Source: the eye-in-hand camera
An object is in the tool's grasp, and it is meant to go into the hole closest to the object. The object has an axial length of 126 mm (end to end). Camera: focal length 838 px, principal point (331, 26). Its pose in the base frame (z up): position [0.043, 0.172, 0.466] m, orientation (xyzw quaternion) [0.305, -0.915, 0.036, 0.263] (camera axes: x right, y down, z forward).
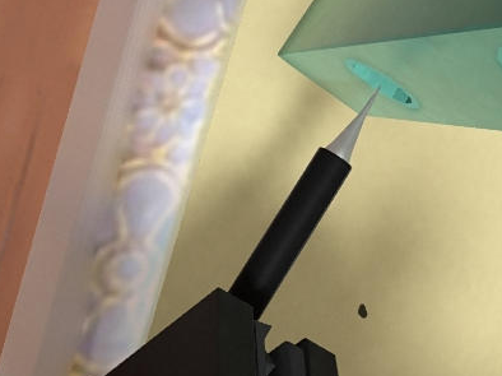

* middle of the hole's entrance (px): (381, 83)
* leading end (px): (381, 85)
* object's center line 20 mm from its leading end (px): (316, 188)
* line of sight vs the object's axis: 78 degrees
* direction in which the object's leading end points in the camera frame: [0.53, -0.81, 0.23]
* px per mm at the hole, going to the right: 5.9
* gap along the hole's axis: 0.8 mm
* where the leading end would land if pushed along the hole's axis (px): (383, 80)
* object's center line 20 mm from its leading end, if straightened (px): (315, 188)
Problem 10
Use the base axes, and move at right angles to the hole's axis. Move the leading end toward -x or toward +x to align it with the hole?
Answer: -x
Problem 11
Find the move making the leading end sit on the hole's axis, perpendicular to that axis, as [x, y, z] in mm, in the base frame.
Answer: [-1.7, 0.0, -2.6]
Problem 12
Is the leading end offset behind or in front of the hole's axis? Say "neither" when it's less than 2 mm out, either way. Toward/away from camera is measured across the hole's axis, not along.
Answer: in front
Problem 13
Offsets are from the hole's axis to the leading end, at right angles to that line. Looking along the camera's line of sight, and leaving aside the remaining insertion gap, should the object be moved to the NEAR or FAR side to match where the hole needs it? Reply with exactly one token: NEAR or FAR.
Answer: FAR
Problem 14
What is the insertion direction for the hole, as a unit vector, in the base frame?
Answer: [0.00, -1.00, 0.00]
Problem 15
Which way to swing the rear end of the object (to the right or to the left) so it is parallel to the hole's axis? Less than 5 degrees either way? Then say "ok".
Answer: ok
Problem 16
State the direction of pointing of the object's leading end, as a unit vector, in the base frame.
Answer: [0.00, -1.00, 0.00]
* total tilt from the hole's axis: 0 degrees
